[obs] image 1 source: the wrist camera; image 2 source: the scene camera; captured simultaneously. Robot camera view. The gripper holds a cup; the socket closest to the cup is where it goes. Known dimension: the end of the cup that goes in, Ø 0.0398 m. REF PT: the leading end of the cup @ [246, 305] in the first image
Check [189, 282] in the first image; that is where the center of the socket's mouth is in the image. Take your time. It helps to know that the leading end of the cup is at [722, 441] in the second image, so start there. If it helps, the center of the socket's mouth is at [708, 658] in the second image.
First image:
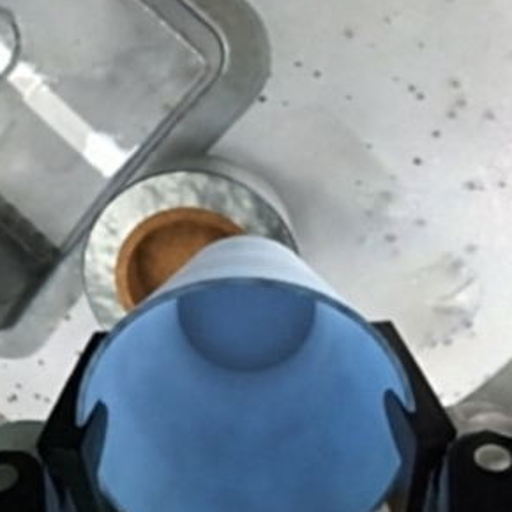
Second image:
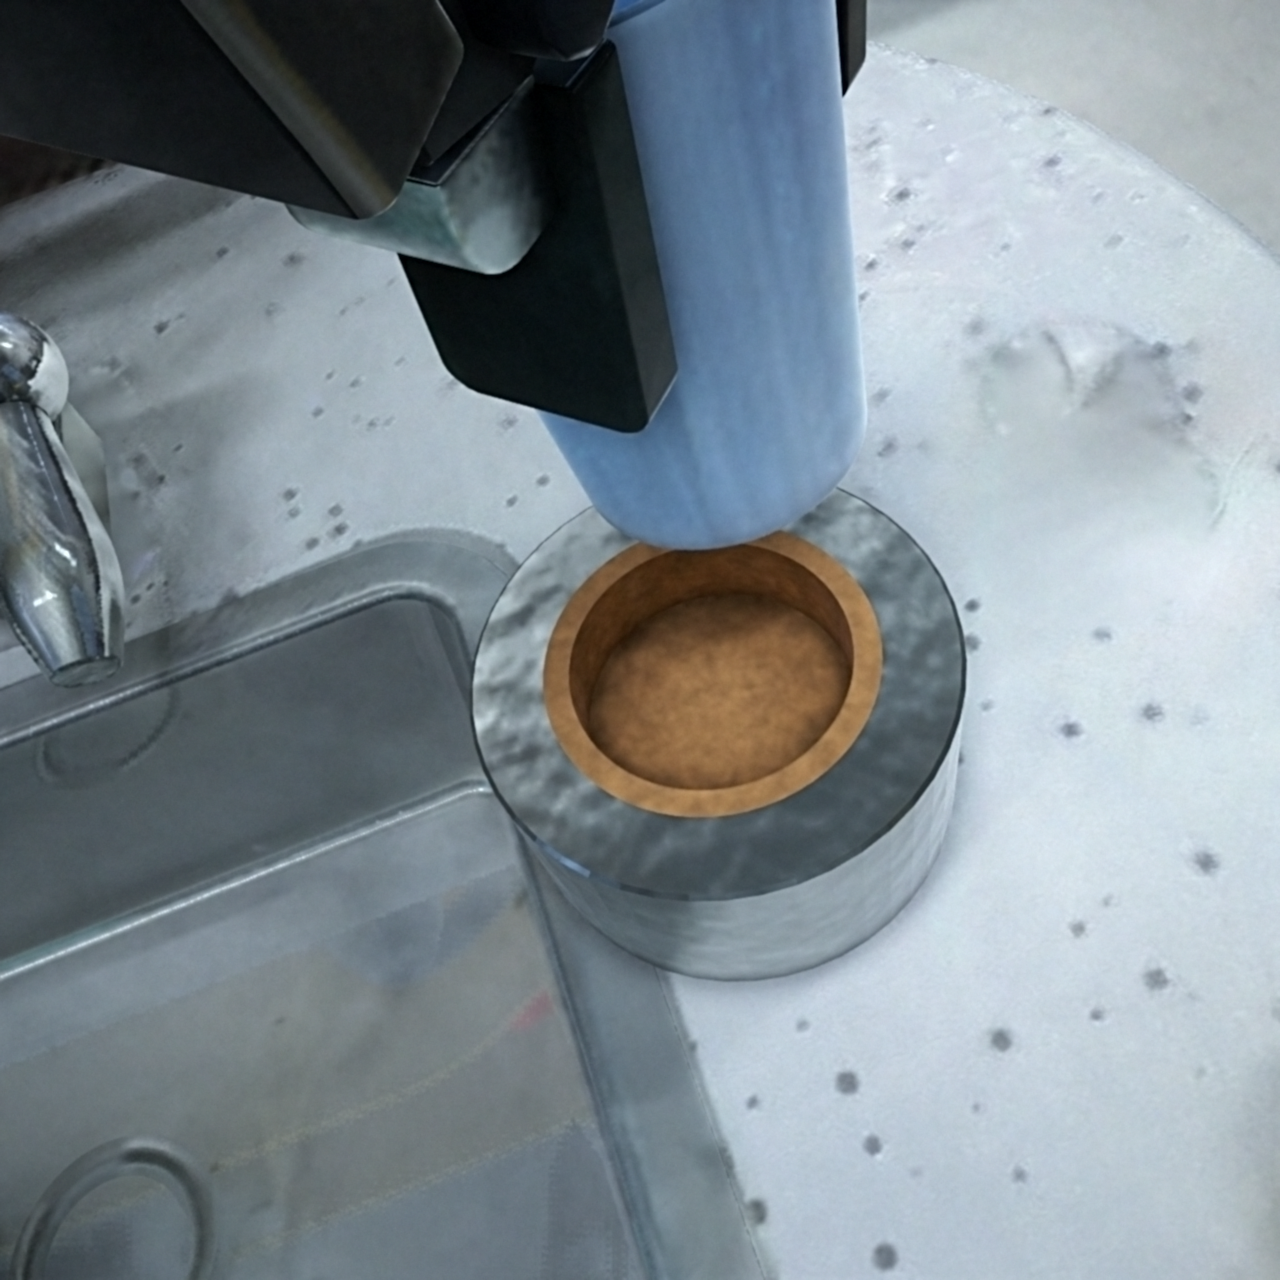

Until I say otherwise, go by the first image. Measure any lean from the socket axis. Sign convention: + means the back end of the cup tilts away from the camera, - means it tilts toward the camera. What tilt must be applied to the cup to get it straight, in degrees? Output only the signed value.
+8
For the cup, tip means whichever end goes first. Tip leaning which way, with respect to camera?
Away from the camera.
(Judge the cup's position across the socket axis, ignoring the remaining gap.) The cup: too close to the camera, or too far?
Too close
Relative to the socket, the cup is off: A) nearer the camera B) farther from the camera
A
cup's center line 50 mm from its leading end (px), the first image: [246, 392]
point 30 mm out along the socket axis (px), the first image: [175, 325]
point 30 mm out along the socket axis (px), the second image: [676, 531]
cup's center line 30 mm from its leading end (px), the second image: [660, 253]
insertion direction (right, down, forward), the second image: [0.18, 0.52, 0.83]
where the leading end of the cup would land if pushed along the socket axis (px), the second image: [742, 553]
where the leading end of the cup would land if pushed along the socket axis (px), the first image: [247, 272]
